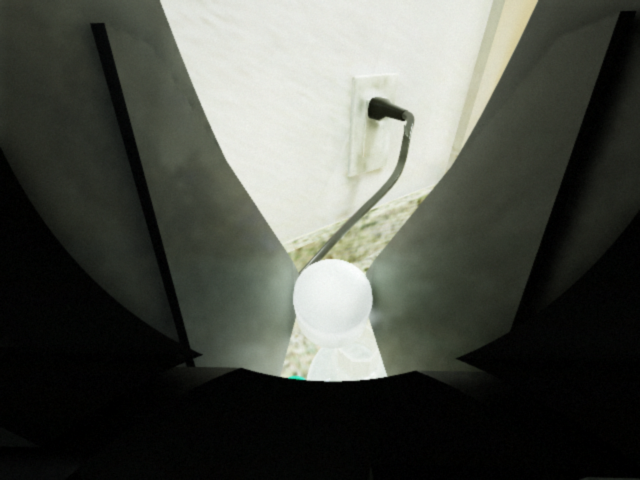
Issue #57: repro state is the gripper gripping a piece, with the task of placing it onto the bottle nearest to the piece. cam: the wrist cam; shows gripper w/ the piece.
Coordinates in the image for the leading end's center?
[331, 311]
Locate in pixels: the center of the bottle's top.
[358, 341]
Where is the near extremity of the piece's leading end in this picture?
[327, 348]
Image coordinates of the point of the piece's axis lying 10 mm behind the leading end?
[332, 301]
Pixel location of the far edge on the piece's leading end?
[335, 279]
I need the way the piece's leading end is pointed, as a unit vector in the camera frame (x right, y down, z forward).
[0.02, 0.59, 0.81]
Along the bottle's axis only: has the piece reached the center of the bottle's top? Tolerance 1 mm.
no
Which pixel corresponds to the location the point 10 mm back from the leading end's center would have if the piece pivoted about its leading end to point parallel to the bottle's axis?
[332, 294]
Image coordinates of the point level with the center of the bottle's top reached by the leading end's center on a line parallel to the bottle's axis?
[331, 360]
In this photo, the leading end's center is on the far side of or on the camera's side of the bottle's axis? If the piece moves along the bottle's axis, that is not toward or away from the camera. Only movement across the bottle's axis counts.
camera's side
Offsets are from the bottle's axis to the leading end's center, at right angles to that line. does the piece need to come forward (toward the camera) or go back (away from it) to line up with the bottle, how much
back, 12.1 mm
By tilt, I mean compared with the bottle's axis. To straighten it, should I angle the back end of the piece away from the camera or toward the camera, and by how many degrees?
Away from the camera, 18 degrees
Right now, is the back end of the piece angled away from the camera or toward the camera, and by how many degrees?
Toward the camera, 18 degrees
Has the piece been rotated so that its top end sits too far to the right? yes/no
yes
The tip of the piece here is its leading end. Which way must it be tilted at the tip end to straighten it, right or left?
right
